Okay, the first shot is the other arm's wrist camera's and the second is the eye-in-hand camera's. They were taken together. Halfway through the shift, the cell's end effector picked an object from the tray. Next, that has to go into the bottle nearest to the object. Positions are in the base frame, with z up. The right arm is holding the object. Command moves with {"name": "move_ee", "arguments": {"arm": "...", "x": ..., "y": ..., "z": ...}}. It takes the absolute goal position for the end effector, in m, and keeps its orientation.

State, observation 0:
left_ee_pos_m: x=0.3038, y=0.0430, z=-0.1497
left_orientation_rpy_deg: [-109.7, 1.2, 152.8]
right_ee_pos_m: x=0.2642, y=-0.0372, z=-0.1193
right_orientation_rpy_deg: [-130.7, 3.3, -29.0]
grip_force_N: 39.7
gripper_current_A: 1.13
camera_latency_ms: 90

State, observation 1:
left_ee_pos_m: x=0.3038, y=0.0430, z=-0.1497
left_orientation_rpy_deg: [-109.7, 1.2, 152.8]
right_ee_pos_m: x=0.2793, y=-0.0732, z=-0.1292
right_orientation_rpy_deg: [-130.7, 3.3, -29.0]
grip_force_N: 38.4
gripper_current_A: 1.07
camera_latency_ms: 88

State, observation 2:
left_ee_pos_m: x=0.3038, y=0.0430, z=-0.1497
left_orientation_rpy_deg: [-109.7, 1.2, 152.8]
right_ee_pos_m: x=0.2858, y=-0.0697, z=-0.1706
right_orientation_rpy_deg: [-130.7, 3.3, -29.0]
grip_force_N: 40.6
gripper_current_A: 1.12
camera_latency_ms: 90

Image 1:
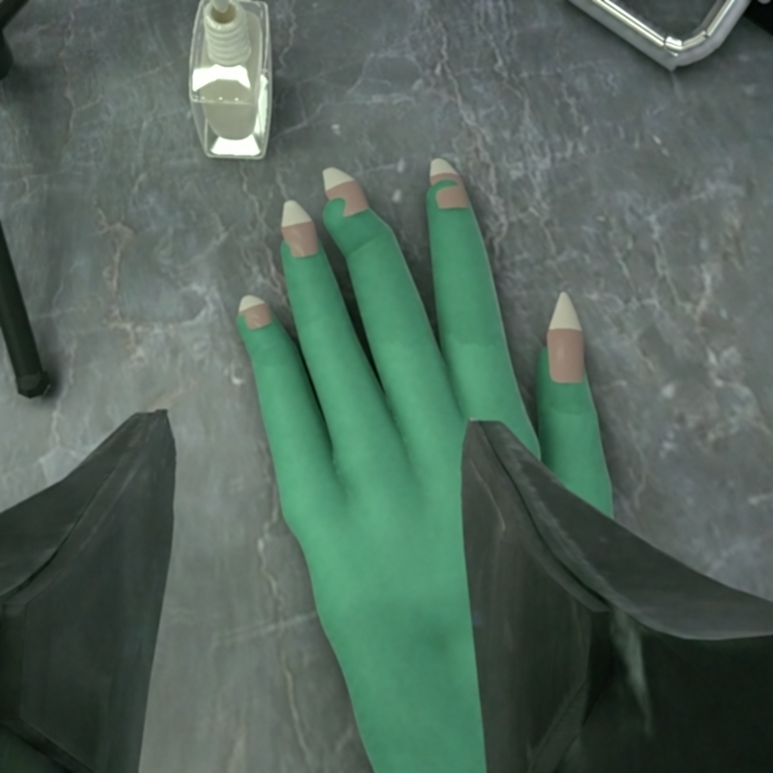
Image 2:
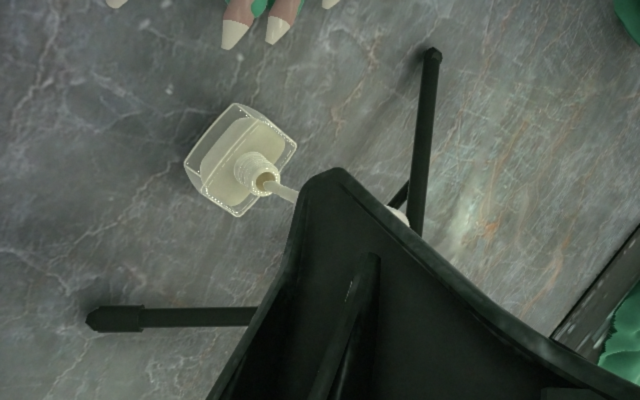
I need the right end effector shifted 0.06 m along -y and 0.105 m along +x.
{"name": "move_ee", "arguments": {"arm": "right", "x": 0.3908, "y": -0.1297, "z": -0.1706}}
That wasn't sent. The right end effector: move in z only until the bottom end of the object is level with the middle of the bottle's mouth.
{"name": "move_ee", "arguments": {"arm": "right", "x": 0.2858, "y": -0.0697, "z": -0.1718}}
